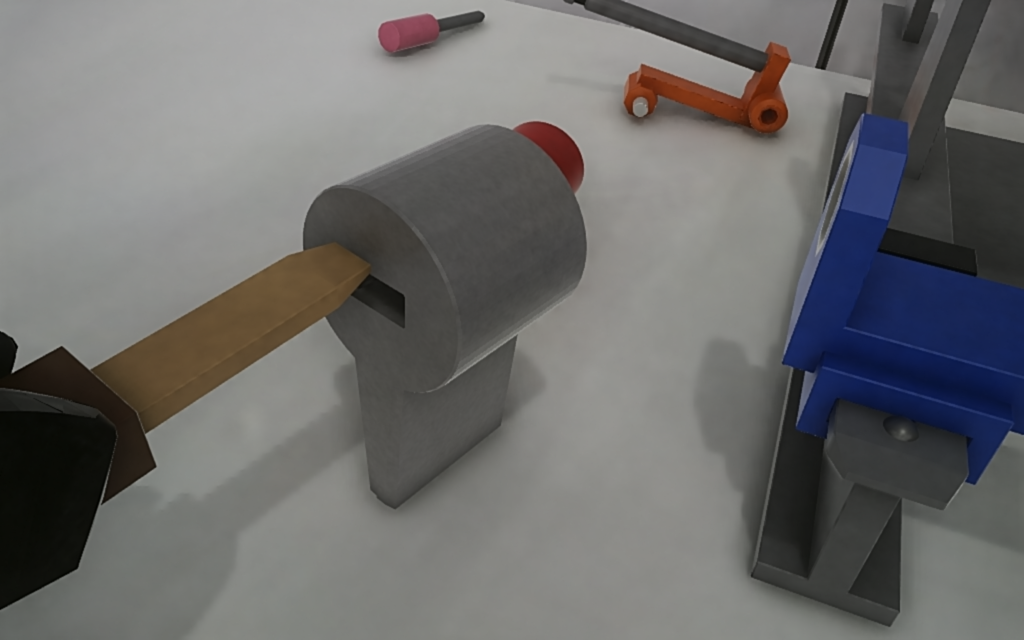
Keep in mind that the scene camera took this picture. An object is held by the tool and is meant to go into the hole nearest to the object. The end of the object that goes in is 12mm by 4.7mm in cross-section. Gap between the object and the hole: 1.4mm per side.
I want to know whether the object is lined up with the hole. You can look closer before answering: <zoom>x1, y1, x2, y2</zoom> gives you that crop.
<zoom>120, 40, 540, 460</zoom>
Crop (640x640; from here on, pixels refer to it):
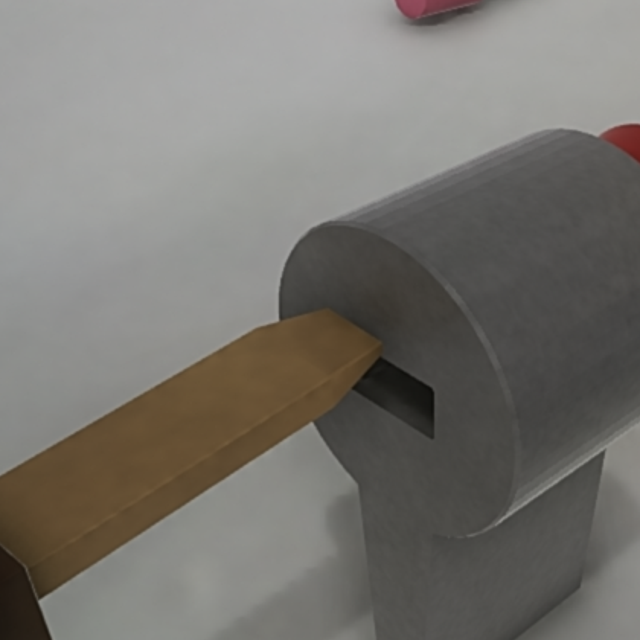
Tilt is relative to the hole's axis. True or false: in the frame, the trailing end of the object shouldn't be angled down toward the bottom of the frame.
True
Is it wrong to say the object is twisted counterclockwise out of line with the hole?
Yes
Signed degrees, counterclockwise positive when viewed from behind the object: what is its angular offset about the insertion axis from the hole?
-3
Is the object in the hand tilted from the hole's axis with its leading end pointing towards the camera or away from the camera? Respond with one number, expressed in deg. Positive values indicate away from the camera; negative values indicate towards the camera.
-3
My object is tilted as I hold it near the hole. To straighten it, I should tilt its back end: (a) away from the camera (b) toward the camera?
b
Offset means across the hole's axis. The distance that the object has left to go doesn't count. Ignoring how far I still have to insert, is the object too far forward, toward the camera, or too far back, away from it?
It's too far forward.
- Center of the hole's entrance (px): [389, 387]
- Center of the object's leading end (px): [356, 329]
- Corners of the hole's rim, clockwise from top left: [345, 335], [434, 389], [434, 441], [347, 386]
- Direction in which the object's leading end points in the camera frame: [0.63, -0.50, 0.59]
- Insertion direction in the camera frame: [0.64, -0.43, 0.64]
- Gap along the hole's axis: 2 mm
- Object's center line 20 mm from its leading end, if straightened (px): [207, 405]
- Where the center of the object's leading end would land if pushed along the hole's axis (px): [370, 322]
